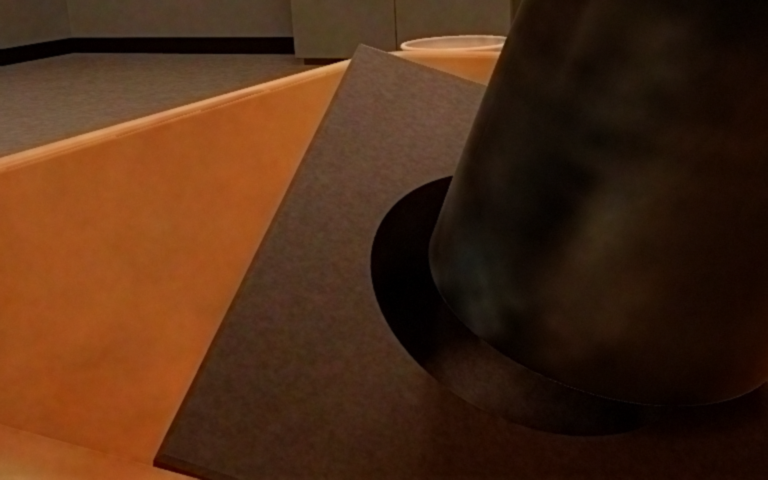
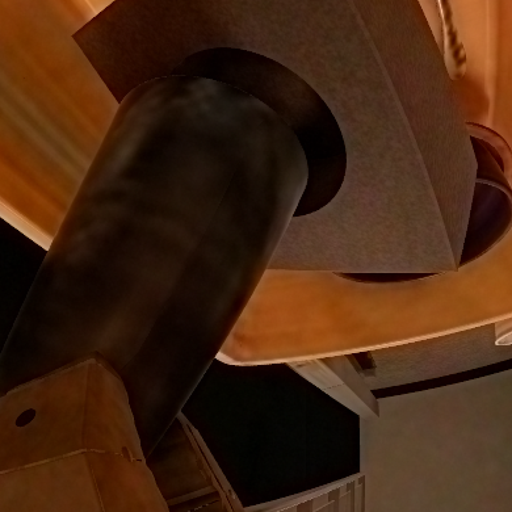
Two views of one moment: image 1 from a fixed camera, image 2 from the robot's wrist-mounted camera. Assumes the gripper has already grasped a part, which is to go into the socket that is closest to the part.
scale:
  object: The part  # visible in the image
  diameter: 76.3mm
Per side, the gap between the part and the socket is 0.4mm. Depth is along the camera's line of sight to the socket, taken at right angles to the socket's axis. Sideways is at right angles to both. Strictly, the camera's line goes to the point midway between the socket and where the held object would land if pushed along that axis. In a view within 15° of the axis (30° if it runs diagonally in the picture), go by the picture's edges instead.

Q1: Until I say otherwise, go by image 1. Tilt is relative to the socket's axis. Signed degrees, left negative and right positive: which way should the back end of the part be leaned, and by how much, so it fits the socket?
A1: +8.9°

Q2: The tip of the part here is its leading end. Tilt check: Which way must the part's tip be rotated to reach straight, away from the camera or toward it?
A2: The tip must be rotated 8.9° away from the camera.

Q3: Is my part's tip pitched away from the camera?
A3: No.

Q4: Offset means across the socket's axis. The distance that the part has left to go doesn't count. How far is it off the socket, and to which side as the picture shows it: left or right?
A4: 12 mm to the right

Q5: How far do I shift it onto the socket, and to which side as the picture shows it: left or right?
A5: 12 mm to the left
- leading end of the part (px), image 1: [603, 283]
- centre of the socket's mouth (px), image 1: [538, 288]
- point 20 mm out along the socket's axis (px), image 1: [570, 227]
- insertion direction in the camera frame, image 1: [-0.21, 0.68, 0.70]
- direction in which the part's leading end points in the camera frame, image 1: [-0.14, 0.82, 0.55]
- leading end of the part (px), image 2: [207, 155]
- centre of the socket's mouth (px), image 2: [247, 141]
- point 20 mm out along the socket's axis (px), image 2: [219, 174]
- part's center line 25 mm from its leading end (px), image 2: [182, 208]
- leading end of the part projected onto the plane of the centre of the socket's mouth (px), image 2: [221, 139]
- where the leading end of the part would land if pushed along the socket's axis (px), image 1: [585, 313]

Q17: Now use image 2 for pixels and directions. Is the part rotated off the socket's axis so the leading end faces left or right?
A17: left

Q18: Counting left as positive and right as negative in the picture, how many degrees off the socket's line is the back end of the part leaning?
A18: -12.5°
